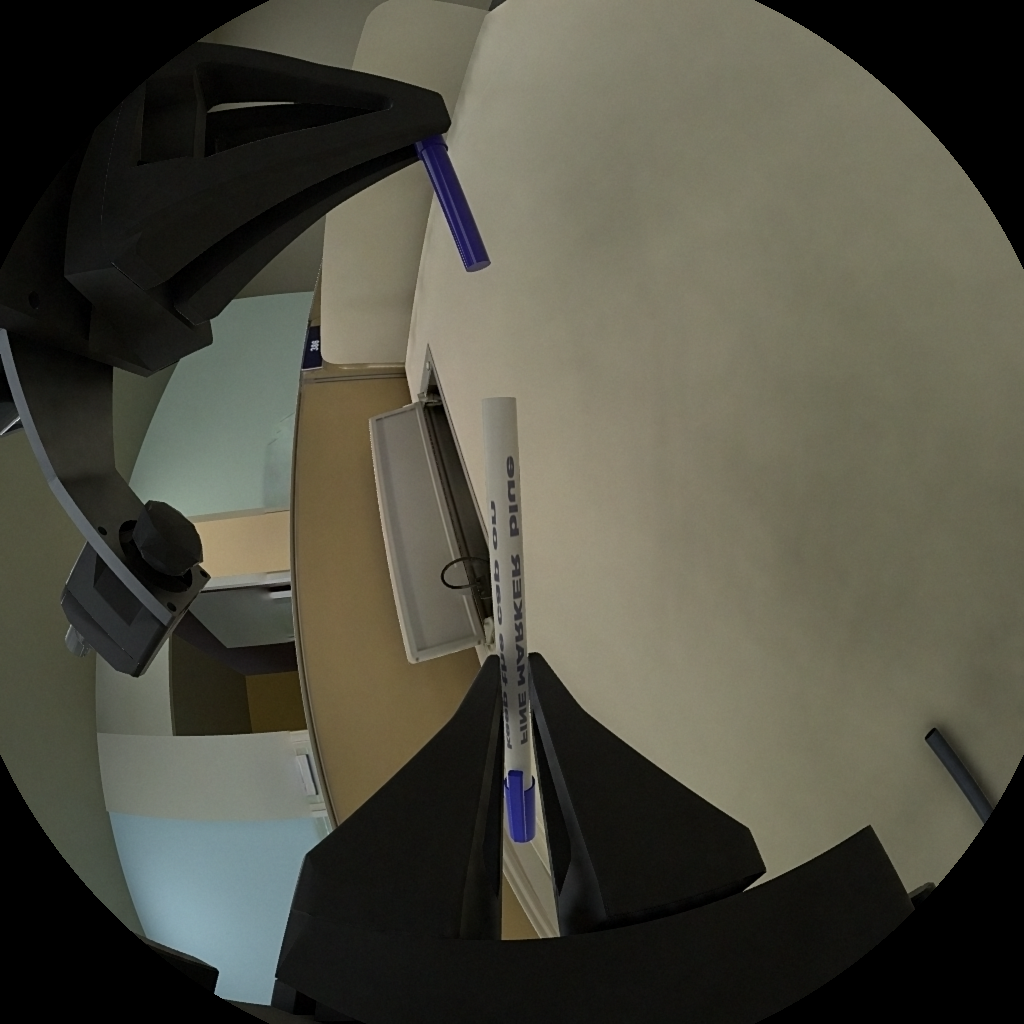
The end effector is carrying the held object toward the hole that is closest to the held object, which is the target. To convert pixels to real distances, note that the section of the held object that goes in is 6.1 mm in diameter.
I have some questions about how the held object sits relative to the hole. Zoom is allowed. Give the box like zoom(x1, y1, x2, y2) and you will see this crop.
zoom(320, 140, 660, 480)
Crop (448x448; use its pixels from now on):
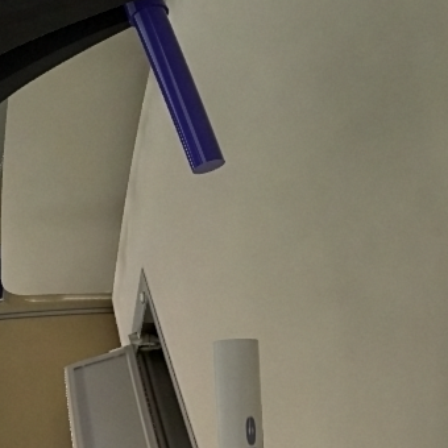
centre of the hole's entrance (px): (235, 341)
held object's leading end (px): (208, 166)
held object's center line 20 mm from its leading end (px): (174, 78)
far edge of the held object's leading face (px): (208, 172)
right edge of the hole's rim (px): (254, 340)
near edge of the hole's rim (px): (235, 339)
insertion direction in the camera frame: [0.05, 0.98, 0.17]
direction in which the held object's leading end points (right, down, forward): [0.32, 0.90, 0.29]
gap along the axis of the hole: 31.4 mm
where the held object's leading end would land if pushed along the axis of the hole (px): (215, 338)
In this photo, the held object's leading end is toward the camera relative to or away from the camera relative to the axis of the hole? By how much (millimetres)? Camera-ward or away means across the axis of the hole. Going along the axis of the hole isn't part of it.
6.0 mm toward
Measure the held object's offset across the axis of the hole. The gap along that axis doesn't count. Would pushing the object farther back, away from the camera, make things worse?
No
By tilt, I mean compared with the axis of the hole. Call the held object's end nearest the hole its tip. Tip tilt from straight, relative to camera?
7° away from the camera.
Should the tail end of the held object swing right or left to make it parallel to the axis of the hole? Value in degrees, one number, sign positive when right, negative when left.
16
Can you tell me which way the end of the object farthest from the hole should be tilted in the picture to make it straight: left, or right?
Right
